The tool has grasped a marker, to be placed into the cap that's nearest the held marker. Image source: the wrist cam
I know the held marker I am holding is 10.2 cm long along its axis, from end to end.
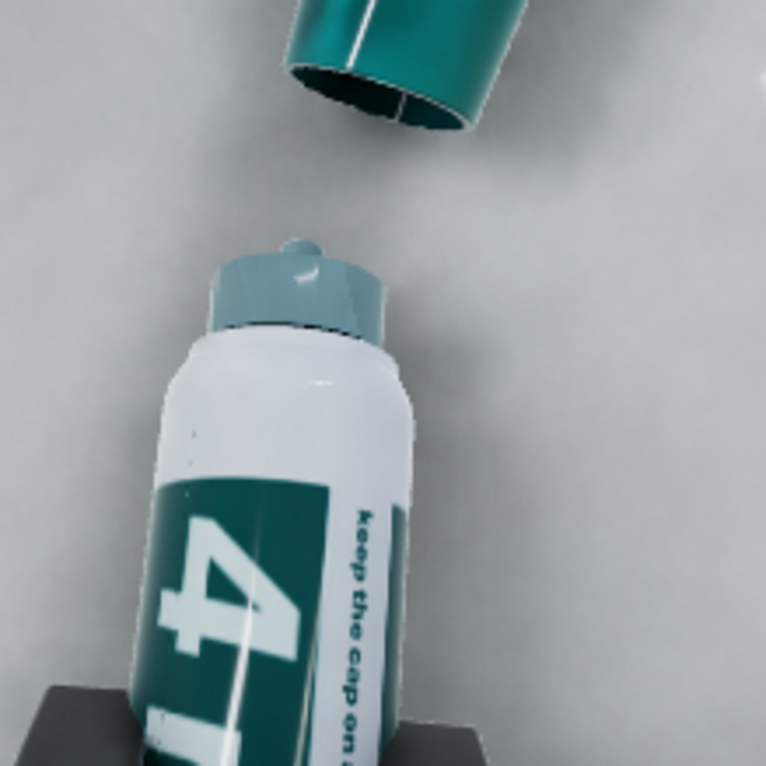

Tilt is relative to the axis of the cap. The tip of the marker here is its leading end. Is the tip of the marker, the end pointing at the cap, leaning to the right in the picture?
No
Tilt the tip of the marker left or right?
Right
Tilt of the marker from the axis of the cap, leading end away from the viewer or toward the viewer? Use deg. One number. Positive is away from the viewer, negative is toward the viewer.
21
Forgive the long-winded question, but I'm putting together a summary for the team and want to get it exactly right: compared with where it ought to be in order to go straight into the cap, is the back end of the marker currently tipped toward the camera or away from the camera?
Toward
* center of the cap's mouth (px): [377, 99]
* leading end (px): [303, 239]
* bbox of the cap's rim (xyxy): [292, 67, 465, 130]
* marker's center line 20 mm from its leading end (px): [279, 508]
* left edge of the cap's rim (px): [290, 71]
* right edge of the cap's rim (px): [465, 128]
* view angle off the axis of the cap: 80°
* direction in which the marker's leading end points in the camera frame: [0.10, -0.93, 0.35]
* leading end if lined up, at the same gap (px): [327, 247]
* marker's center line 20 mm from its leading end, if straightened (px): [216, 497]
